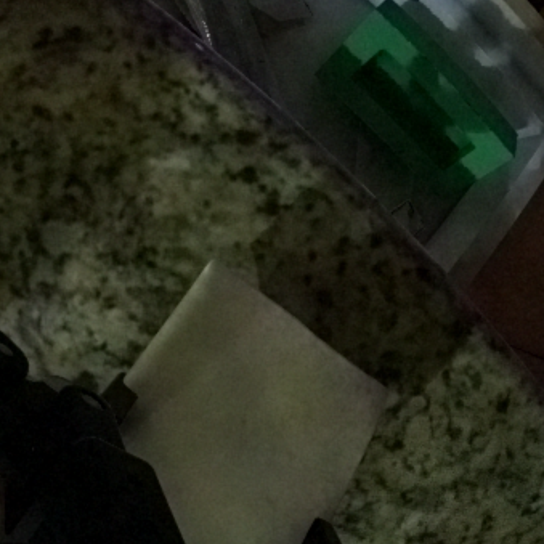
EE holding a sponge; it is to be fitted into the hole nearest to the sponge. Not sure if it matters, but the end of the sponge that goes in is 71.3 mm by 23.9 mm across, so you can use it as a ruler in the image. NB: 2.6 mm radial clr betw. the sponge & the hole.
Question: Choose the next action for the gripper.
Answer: Turn the sponge 8° clockwise, as seen from its tail end. Shift the sponge 4 mm away from the camera. Then guide it straight in.
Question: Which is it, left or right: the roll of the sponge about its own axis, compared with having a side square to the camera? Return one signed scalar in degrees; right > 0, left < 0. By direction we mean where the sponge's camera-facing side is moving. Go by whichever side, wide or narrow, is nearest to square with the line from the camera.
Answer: 13
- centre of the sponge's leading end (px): (291,336)
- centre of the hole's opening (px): (414,110)
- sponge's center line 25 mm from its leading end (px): (255,399)
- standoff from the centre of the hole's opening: 164 mm
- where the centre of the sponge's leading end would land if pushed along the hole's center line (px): (417,105)
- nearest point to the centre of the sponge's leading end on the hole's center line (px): (288,342)
